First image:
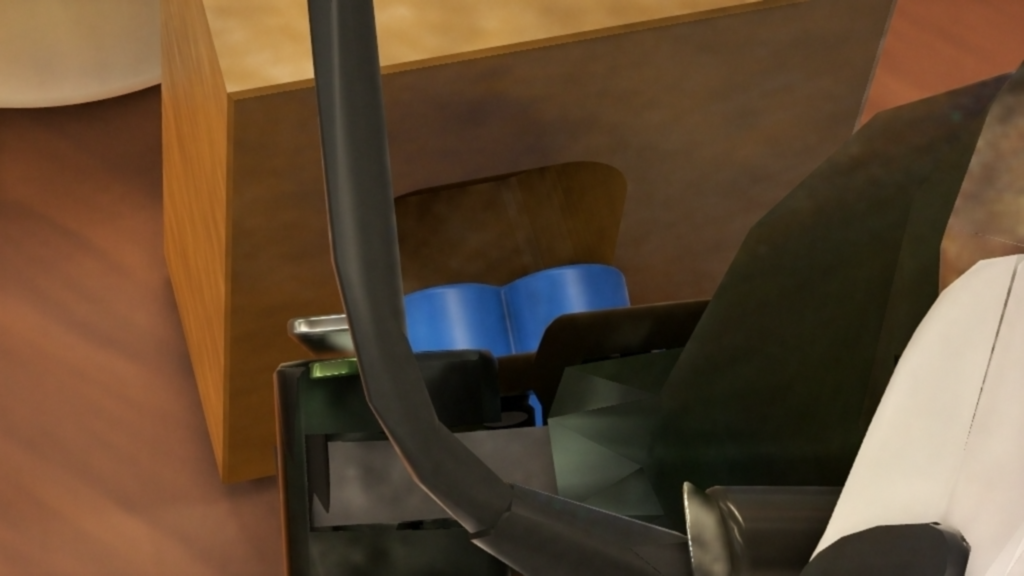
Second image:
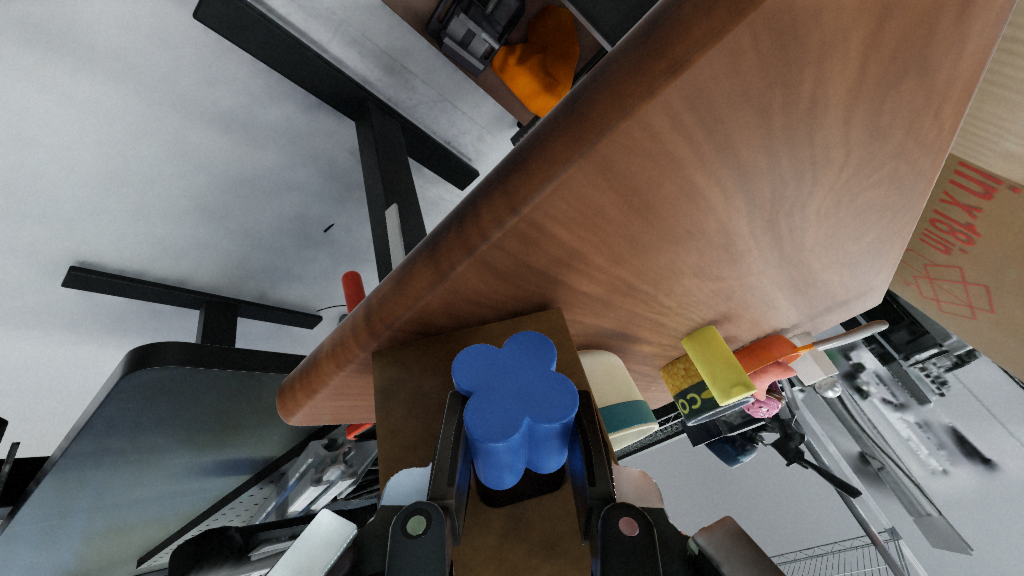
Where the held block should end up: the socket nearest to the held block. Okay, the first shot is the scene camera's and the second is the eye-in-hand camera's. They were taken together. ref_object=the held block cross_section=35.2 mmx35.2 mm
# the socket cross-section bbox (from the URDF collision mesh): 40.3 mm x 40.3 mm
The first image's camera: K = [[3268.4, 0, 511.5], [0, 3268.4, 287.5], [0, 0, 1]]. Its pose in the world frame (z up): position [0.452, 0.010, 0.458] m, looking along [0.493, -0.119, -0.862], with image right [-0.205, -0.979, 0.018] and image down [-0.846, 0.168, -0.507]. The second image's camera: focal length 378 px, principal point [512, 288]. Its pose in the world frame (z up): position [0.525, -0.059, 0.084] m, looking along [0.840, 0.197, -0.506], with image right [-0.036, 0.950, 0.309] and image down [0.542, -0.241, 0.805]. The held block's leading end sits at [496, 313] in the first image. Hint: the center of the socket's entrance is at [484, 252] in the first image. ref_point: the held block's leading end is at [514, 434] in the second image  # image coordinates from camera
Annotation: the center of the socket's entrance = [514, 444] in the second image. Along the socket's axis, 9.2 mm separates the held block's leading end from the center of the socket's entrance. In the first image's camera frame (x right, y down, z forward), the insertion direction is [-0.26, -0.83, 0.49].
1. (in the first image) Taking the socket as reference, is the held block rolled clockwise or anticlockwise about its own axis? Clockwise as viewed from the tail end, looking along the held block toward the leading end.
Anticlockwise

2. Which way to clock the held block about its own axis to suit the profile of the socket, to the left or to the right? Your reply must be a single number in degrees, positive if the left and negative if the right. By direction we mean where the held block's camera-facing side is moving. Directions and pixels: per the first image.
-4

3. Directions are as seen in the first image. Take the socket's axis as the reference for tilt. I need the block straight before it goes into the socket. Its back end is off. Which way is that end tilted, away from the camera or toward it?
Away from the camera.

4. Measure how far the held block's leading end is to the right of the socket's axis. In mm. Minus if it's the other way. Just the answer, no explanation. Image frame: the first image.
-1.0

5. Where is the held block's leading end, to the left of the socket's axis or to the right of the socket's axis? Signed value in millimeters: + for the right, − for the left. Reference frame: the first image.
-1.0

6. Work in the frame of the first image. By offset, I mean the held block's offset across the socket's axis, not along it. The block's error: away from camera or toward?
Away from the camera.

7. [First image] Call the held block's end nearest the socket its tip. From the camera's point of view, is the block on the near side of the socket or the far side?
The far side.

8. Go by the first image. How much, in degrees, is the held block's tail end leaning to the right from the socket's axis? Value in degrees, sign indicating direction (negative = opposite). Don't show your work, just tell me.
-6

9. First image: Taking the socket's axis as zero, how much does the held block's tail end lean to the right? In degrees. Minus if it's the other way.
-6
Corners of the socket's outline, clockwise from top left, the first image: [353, 200], [635, 149], [604, 299], [342, 349]
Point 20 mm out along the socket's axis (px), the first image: [521, 371]
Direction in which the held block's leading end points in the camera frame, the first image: [-0.18, -0.94, 0.30]
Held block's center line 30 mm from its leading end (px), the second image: [513, 396]
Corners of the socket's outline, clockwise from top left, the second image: [457, 407], [547, 384], [578, 484], [475, 515]
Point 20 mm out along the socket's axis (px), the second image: [514, 434]
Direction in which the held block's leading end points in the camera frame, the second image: [0.02, 0.70, 0.71]
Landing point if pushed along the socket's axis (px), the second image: [514, 439]
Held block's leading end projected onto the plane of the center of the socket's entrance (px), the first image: [480, 260]
